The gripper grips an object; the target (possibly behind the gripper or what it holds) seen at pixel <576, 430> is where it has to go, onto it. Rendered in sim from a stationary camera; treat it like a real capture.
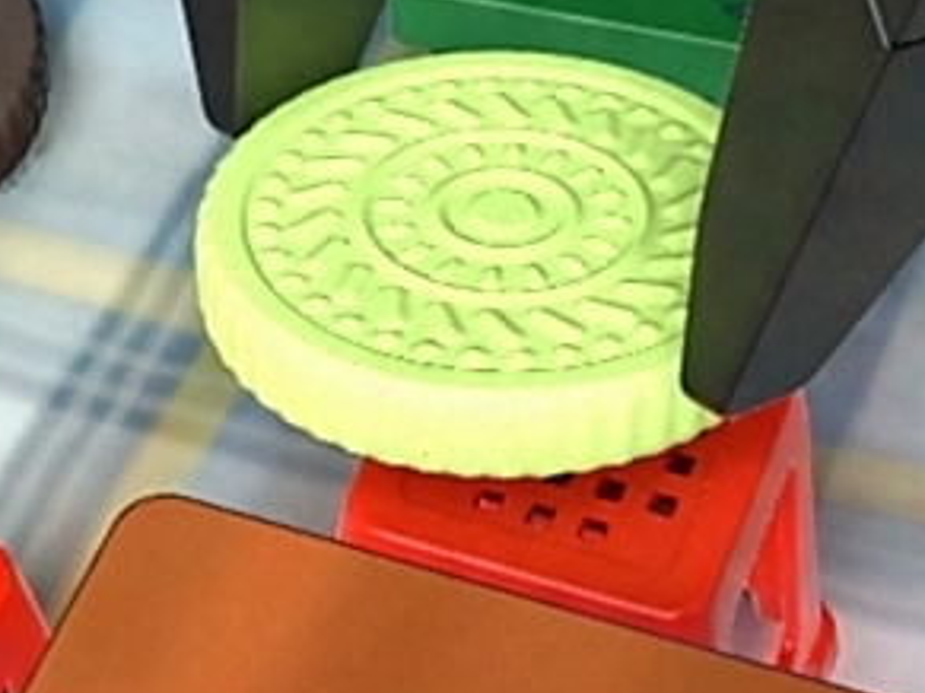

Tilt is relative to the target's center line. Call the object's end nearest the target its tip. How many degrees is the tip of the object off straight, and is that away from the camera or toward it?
12°, toward the camera

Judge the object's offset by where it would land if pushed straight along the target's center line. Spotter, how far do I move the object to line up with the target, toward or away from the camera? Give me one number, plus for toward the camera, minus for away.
+6.7 mm

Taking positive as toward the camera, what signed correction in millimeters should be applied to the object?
+6.7 mm

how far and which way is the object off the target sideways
5.9 mm left

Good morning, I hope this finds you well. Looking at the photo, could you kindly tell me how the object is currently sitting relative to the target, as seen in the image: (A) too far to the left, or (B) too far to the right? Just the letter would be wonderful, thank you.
A
